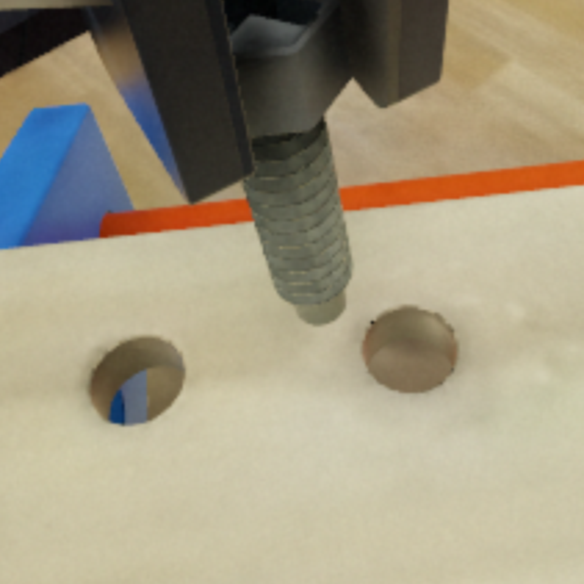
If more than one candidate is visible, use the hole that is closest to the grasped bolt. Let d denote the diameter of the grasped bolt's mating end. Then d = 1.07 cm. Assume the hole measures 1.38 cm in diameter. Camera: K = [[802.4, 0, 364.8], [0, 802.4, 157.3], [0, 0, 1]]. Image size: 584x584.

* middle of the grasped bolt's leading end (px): [321, 305]
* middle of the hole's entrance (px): [409, 347]
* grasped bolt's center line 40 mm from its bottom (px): [267, 88]

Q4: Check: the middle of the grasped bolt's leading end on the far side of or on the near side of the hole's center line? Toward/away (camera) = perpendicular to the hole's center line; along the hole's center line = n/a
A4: far side
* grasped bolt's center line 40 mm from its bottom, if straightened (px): [285, 103]
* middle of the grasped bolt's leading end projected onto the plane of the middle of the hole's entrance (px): [327, 342]
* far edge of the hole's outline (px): [403, 306]
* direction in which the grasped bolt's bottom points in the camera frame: [0.10, 0.70, 0.71]

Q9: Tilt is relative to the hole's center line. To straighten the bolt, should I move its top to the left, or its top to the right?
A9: Top to the right

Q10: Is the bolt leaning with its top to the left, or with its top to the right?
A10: Top to the left
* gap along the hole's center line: 11 mm

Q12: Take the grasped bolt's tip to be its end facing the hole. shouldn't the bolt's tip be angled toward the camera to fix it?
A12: no

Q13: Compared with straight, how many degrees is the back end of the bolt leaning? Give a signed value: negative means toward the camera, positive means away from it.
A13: +3.8°

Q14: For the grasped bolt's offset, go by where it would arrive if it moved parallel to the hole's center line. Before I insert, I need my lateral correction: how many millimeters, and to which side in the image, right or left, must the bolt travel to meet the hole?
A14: 12 mm, right

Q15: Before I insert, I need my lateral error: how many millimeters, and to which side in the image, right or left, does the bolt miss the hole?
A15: 12 mm, left
